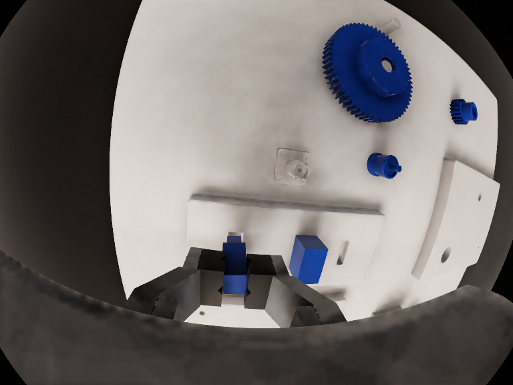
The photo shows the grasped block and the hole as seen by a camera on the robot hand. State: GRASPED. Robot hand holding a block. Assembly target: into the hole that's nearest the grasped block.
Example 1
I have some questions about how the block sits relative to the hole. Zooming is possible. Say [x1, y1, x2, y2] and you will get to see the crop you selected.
[180, 200, 280, 300]
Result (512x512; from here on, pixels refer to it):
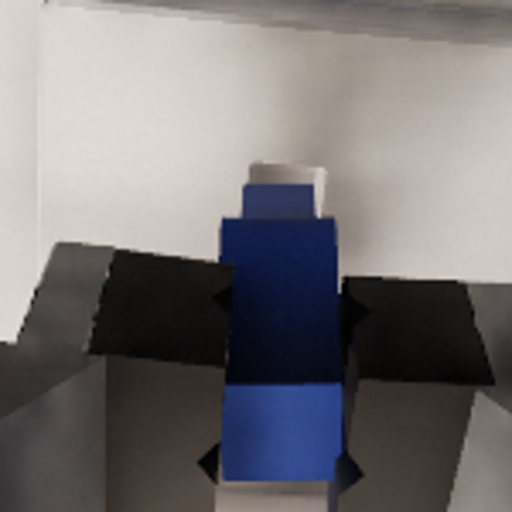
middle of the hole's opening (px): [279, 251]
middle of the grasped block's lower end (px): [279, 267]
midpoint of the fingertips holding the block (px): [280, 326]
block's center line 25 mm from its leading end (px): [280, 427]
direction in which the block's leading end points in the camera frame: [-0.10, -0.23, 0.97]
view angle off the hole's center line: 29°

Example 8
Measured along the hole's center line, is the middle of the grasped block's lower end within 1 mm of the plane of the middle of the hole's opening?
no
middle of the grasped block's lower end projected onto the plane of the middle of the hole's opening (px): [279, 237]

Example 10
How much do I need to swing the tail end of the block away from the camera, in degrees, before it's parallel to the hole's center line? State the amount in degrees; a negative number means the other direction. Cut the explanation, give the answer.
0

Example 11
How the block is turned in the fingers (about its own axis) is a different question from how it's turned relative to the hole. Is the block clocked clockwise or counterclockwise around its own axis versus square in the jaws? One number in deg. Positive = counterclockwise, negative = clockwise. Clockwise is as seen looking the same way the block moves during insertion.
6

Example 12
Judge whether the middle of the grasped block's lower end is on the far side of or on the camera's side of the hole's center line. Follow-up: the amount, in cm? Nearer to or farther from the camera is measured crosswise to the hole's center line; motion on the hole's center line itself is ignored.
camera's side, 0.16 cm

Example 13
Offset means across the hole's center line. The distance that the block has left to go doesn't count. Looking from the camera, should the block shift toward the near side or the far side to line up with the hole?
Far side

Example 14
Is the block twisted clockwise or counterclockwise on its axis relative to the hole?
counterclockwise

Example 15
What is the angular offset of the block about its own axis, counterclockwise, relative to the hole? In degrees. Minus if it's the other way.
5
